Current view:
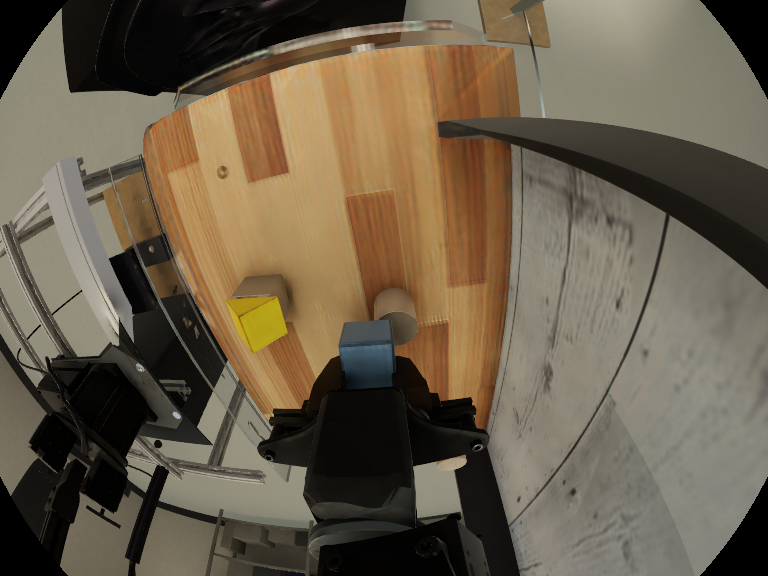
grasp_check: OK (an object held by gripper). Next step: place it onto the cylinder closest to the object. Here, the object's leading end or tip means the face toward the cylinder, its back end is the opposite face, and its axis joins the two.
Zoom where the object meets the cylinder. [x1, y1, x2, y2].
[250, 230, 420, 400]
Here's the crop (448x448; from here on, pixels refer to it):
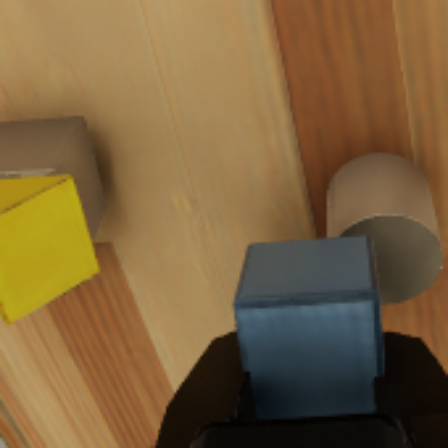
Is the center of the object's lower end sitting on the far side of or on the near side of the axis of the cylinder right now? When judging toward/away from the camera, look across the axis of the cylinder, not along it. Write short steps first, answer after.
Leading end at (321, 353), cylinder at (385, 262)
Gap along the axis ≈ 17.5 mm
Pushed straight on, it lands at (320, 304)
Its miss has a component of 38.6 px to the far side
Scale that way ≈ 3.07 px/mm
Offset = 38.6 / 3.07 = 12.6 mm
So: far side
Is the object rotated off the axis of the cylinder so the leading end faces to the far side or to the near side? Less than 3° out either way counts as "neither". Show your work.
Leading end at (321, 353)
20 mm back along its center line: (320, 402)
If it were straight, that would be at (321, 417)
The difference has a component of 13.4 px to the near side
At about 2.99 px/mm, that's 13.4 / 2.99 = 4.5 mm
Its back end leans asin(4.5 / 20) = 13° that way, so its leading end points to the far side
So: far side
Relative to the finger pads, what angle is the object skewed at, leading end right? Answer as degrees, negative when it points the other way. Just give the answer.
0
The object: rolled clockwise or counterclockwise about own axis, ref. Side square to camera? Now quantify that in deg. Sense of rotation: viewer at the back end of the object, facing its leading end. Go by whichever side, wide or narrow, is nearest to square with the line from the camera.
counterclockwise, 6°
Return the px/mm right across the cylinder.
4.1
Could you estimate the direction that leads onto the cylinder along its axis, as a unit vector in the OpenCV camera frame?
[-0.04, -0.50, 0.86]
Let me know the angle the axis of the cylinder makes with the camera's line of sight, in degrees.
39°
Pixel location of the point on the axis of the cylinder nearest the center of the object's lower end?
(391, 310)
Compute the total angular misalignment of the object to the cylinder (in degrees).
13°
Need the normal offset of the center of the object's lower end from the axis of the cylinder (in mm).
20.9 mm
